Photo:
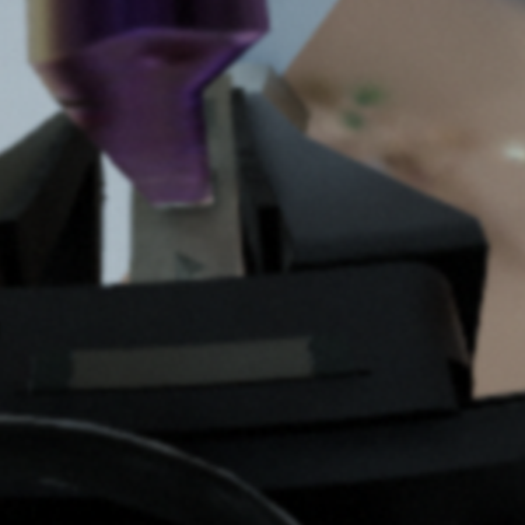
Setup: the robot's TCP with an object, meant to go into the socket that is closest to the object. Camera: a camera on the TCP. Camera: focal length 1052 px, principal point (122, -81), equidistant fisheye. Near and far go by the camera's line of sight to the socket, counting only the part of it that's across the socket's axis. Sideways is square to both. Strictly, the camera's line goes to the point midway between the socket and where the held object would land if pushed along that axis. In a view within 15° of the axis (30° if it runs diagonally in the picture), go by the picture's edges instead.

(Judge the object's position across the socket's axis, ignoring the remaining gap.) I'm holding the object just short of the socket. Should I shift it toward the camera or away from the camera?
I should shift it away from the camera.
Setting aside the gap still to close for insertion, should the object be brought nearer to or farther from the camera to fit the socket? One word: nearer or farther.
farther
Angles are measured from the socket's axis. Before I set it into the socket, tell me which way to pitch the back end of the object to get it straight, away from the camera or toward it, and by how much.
Away from the camera by 13°
